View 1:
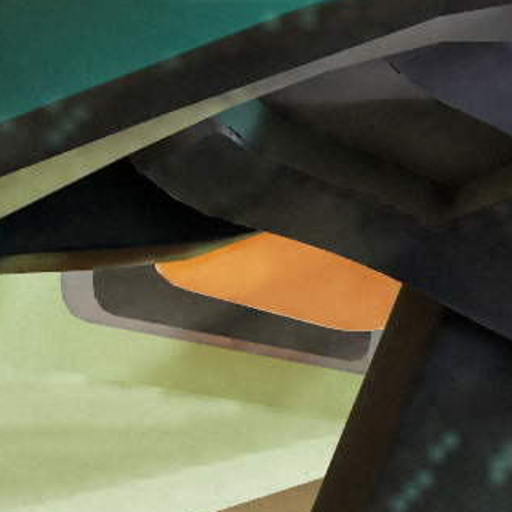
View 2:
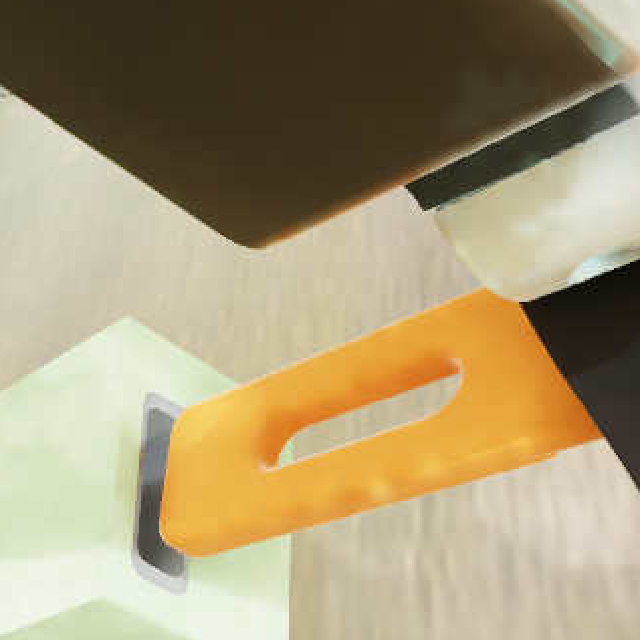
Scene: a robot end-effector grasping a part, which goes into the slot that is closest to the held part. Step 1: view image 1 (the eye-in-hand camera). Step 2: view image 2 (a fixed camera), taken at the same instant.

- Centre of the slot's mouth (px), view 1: (241, 284)
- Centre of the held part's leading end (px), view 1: (254, 274)
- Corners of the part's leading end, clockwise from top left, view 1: (145, 202), (357, 265), (355, 341), (138, 285)
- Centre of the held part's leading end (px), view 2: (176, 487)
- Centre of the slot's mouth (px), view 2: (165, 491)
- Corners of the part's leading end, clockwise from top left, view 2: (168, 414), (200, 435), (184, 561), (150, 542)
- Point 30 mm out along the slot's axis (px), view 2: (367, 402)
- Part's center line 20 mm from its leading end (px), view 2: (308, 440)
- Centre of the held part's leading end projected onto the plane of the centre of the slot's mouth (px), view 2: (166, 491)
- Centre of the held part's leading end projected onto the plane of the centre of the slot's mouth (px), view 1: (240, 280)
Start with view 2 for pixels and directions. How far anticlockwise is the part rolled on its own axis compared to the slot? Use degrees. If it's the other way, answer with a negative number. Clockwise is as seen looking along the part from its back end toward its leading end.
-1.3
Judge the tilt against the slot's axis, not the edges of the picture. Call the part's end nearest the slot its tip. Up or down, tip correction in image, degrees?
Down 3.4°
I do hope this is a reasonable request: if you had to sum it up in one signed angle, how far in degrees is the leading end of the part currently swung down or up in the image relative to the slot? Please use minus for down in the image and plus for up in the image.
+3.4°
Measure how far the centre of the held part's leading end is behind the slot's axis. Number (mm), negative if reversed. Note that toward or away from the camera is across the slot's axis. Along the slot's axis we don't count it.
0.2
